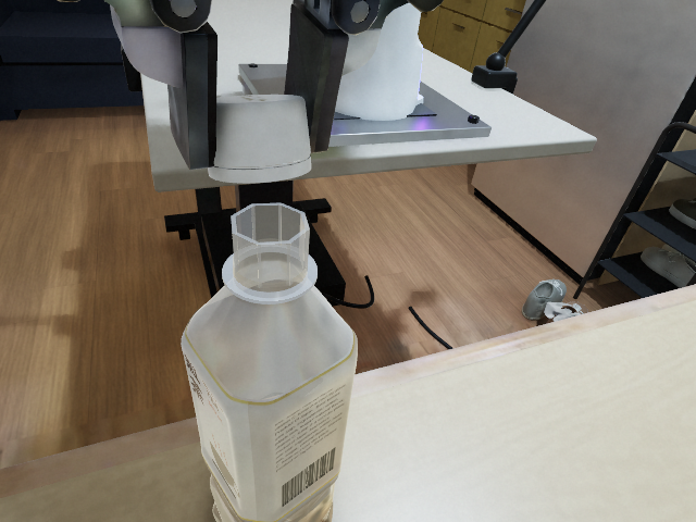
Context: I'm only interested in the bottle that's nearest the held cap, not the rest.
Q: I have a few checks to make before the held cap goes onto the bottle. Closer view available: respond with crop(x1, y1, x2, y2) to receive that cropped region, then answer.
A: crop(150, 20, 370, 240)
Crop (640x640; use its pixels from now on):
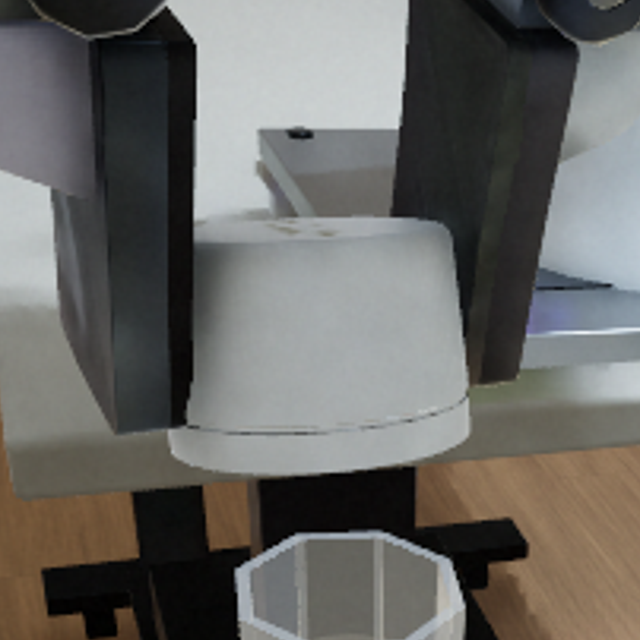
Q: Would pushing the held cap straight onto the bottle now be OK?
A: No. Tilt the held cap's rear end 5 degrees to the right and 13 degrees nearer to the camera, pivoting on its bottom. Shift the held cap 2.6 mm to the right and 5.1 mm nearer to the camera. Then push it straight on.
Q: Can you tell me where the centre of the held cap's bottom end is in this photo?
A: (323, 438)
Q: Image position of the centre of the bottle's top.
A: (350, 587)
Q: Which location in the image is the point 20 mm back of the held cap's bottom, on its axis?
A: (302, 239)
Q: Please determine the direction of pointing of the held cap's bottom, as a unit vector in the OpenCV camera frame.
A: [0.02, 0.90, 0.43]
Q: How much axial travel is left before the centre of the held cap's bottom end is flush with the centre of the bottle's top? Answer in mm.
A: 15.5 mm
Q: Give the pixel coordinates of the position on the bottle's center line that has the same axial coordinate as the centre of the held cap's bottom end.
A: (349, 461)
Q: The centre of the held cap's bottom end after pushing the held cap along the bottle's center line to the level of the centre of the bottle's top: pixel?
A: (326, 563)
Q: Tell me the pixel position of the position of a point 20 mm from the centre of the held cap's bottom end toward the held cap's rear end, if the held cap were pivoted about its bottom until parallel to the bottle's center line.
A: (319, 250)
